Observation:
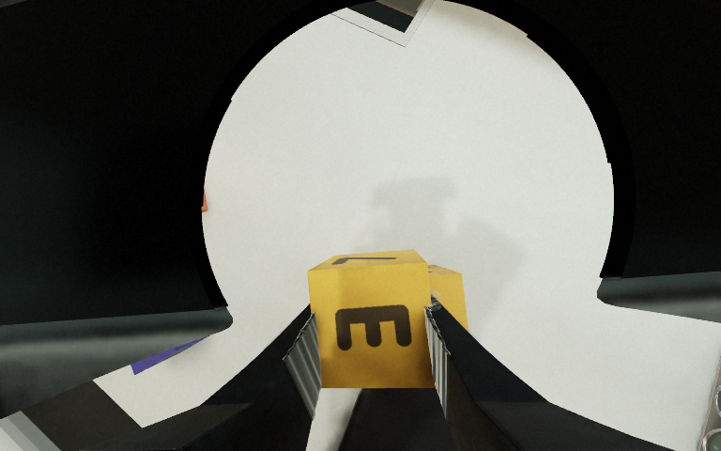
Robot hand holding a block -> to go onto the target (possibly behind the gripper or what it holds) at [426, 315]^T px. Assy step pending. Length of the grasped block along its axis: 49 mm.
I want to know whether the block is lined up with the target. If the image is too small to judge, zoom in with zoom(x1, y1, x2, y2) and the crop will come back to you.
zoom(260, 140, 530, 410)
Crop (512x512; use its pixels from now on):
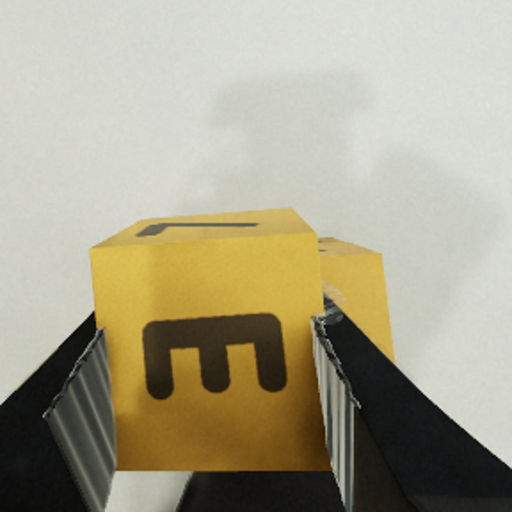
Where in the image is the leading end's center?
(222, 289)
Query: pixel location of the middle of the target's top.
(314, 332)
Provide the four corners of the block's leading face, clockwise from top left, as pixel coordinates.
(141, 218), (292, 207), (307, 362), (155, 367)
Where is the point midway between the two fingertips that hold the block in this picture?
(213, 300)
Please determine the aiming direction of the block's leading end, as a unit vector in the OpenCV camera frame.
[0.13, 0.00, 0.99]
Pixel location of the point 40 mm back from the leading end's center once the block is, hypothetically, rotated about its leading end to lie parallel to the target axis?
(211, 320)
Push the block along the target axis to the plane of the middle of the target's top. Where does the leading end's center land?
(224, 283)
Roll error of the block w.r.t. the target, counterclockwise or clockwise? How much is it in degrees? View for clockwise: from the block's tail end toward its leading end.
0 degrees
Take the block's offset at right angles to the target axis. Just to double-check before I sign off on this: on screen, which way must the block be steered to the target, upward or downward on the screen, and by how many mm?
Downward, 15 mm
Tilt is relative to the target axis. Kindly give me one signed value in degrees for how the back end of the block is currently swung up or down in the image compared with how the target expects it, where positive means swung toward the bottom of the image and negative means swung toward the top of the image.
+6°
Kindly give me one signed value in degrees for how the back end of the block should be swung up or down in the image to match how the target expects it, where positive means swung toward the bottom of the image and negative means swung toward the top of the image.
-6°
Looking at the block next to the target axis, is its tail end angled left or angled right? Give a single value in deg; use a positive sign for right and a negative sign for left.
0
